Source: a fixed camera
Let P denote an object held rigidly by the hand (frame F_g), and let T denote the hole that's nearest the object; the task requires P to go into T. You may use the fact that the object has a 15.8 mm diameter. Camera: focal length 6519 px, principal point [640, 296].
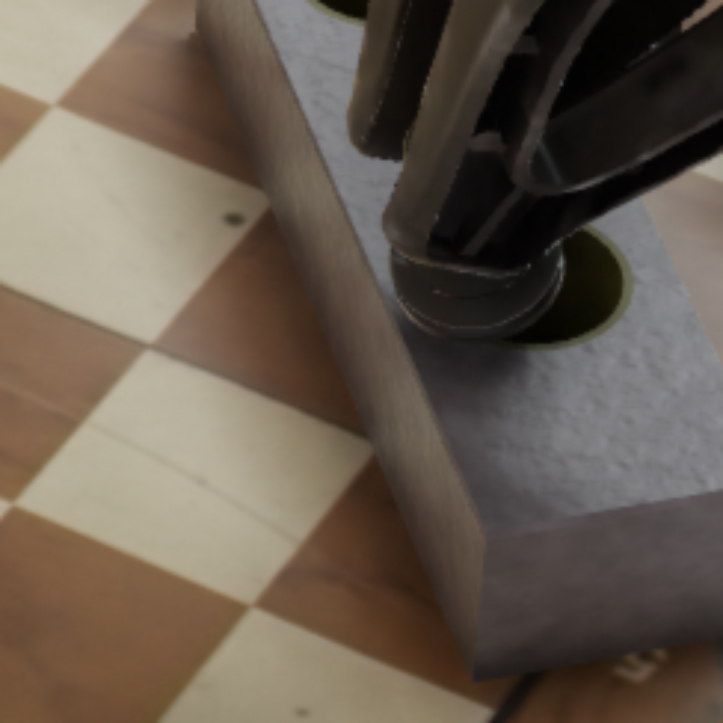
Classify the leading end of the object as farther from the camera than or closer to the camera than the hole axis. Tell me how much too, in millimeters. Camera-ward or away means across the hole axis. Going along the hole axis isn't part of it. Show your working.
Lower end at [479, 273], hole at [528, 278]
Gap along the axis ≈ 4.9 mm
Pushed straight in, it lands at [476, 312]
Its miss has a component of 38.1 px closer to the camera
Scale that way ≈ 7.34 px/mm
Offset = 38.1 / 7.34 = 5.2 mm
=> closer, 5.2 mm

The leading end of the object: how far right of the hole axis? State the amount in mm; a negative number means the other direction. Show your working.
Lower end at [479, 273], hole at [528, 278]
Gap along the axis ≈ 4.9 mm
Pushed straight in, it lands at [476, 312]
Its miss has a component of 49.1 px left
Scale that way ≈ 10.84 px/mm
Offset = 49.1 / 10.84 = 4.5 mm
=> -4.5

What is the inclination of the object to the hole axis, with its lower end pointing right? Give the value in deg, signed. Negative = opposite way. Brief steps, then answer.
Lower end at [479, 273]
10 mm back along its center line: [465, 212]
If it were straight, that would be at [486, 191]
The difference has a component of 19.6 px left
At about 11.07 px/mm, that's 19.6 / 11.07 = 1.8 mm
Its top leans asin(1.8 / 10) = 10° that way, so its lower end points right
=> 10

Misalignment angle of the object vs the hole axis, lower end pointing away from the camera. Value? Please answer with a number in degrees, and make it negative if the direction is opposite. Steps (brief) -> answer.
Lower end at [479, 273]
10 mm back along its center line: [465, 212]
If it were straight, that would be at [486, 191]
The difference has a component of 18.7 px closer to the camera
At about 7.39 px/mm, that's 18.7 / 7.39 = 2.5 mm
Its top leans asin(2.5 / 10) = 14° that way, so its lower end points farther from the camera
=> 14

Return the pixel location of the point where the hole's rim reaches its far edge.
[534, 215]

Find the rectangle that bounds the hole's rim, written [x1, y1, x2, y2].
[434, 214, 623, 343]

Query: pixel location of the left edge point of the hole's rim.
[433, 270]

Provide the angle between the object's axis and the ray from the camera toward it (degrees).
34°

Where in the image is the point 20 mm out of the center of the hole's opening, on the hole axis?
[543, 116]

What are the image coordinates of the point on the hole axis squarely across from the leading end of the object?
[532, 239]
